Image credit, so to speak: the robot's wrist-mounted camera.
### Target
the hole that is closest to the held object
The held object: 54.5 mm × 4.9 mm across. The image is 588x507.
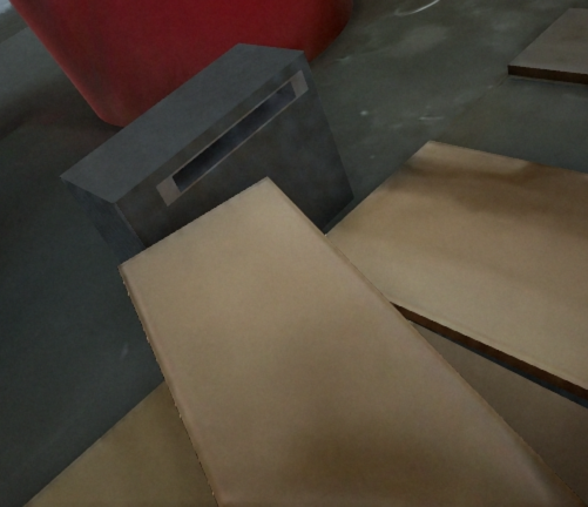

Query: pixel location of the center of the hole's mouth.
[237, 134]
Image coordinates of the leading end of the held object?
[196, 225]
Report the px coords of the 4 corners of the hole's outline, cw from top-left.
[171, 176], [290, 80], [296, 97], [180, 192]
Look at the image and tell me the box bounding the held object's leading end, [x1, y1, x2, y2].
[116, 175, 272, 276]
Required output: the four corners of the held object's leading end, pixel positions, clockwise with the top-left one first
[116, 265], [267, 175], [272, 187], [124, 276]
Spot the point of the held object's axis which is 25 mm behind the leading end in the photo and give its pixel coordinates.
[223, 266]
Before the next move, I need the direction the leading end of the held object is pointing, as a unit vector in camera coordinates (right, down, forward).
[-0.42, -0.50, 0.76]
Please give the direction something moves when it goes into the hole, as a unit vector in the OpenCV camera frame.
[-0.67, -0.30, 0.68]
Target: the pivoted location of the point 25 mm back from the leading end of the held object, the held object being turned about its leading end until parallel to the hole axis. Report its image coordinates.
[246, 248]
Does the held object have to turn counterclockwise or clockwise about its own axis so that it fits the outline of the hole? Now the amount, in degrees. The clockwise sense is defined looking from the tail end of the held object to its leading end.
1° clockwise
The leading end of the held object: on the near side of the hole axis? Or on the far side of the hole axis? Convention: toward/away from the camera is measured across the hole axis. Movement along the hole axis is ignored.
near side
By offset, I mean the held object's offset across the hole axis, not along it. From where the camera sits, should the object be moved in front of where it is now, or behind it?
behind
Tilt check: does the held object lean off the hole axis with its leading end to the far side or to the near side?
far side
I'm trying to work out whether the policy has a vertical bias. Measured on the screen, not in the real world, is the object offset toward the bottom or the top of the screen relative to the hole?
Bottom
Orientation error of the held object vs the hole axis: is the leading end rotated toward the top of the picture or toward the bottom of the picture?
up
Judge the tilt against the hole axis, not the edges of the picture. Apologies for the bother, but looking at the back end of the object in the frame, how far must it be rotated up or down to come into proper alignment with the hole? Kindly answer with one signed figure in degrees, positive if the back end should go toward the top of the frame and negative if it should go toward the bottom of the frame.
+15°
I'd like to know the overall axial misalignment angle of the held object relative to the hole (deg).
19
